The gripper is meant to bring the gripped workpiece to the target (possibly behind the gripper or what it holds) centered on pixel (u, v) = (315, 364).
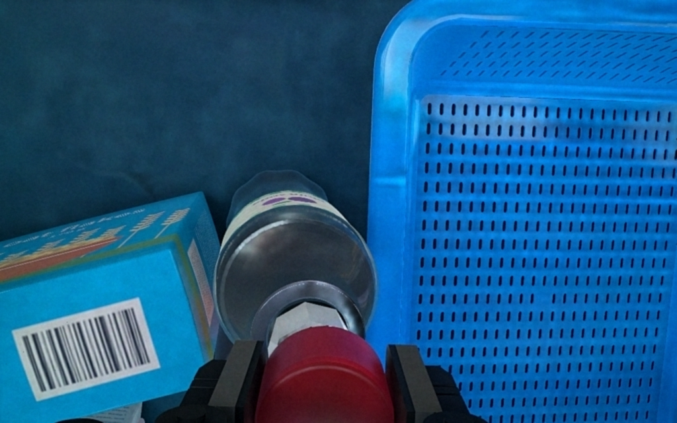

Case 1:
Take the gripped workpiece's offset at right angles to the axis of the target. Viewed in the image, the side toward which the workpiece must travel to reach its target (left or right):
Left
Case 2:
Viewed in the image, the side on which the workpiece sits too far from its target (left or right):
Right
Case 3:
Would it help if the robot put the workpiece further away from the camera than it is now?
Yes
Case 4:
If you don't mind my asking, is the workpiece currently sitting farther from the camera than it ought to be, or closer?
closer
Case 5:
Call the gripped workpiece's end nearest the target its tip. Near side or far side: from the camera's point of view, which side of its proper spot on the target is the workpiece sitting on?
Near side
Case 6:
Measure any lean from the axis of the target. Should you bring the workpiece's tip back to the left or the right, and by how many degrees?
The left, 5°
